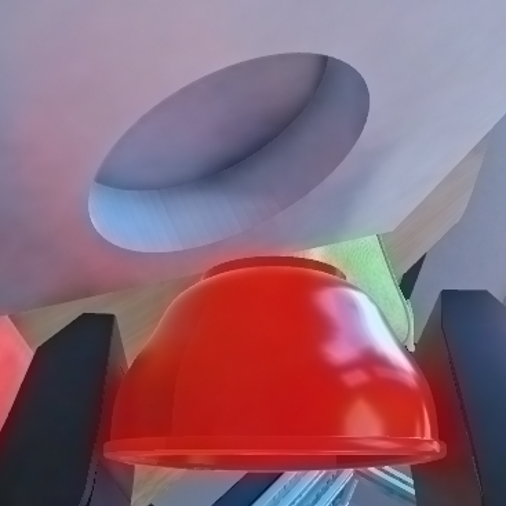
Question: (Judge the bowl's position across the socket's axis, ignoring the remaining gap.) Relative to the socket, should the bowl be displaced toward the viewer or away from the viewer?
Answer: Toward the viewer

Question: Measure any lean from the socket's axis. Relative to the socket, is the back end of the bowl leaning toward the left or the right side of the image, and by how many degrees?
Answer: Toward the left side, 25 degrees

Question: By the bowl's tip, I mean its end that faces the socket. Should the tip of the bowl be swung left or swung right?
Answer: It should be swung left.
